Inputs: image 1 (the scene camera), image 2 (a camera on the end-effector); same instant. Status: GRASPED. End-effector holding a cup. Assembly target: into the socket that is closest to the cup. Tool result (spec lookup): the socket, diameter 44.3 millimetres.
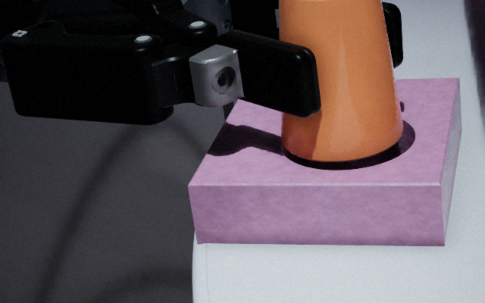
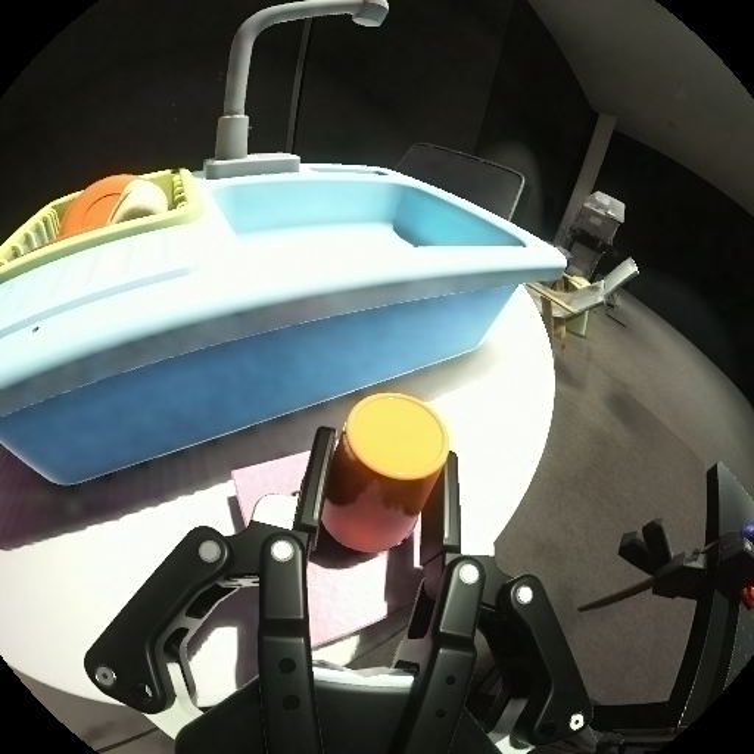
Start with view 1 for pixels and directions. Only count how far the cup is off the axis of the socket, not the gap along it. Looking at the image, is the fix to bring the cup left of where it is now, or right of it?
The fix is to bring it right.
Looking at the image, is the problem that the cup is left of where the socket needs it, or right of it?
It's left of it.
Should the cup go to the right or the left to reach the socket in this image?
The right
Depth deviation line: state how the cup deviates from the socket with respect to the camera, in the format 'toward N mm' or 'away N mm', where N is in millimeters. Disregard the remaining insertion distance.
away 1.8 mm
